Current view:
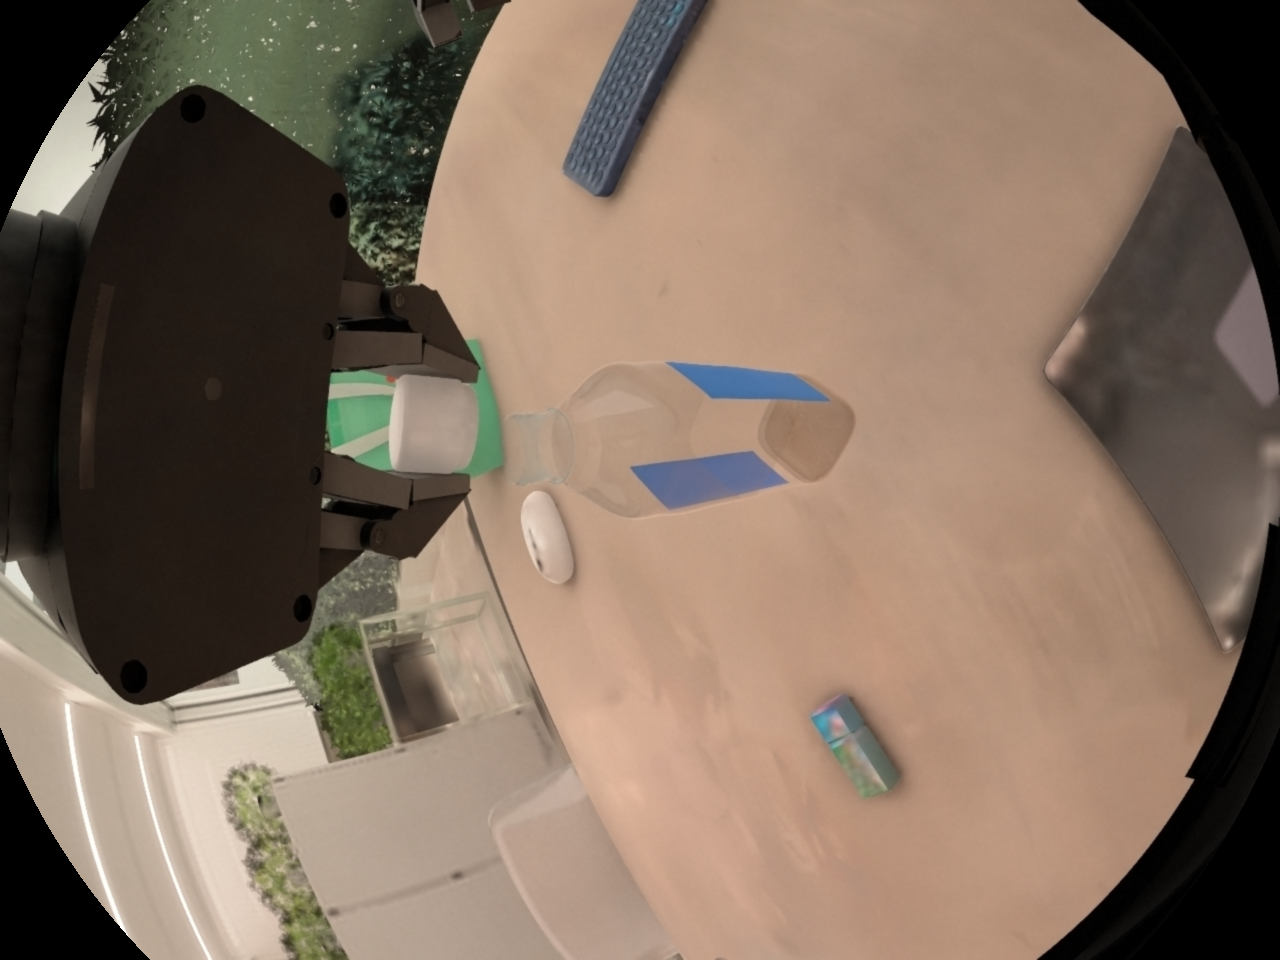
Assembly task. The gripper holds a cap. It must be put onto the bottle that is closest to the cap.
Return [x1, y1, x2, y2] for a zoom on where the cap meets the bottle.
[380, 310, 610, 540]
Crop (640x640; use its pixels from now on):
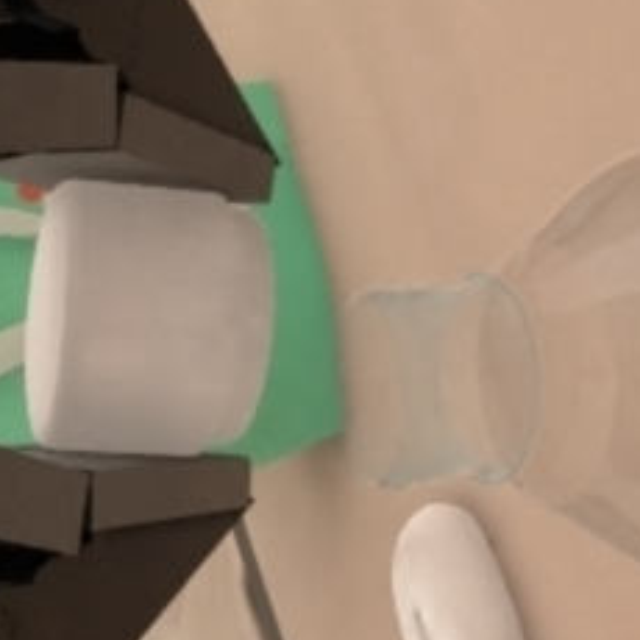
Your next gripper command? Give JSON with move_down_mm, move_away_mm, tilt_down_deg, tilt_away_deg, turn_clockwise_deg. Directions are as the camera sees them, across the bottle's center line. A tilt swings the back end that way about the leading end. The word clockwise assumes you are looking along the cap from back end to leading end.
{"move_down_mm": 9.3, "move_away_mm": 0.6, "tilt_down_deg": 8, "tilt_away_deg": 0, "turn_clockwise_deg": 0}
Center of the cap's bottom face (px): [236, 326]
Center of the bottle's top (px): [374, 388]
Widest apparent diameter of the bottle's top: 205 px
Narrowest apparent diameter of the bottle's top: 81 px
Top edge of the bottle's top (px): [367, 285]
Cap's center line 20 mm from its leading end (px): [80, 314]
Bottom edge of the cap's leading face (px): [230, 444]
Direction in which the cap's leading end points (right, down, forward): [0.78, 0.03, 0.63]
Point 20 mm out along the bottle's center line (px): [229, 403]
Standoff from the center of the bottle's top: 18.5 mm
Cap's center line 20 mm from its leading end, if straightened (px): [80, 338]
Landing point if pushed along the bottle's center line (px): [371, 316]
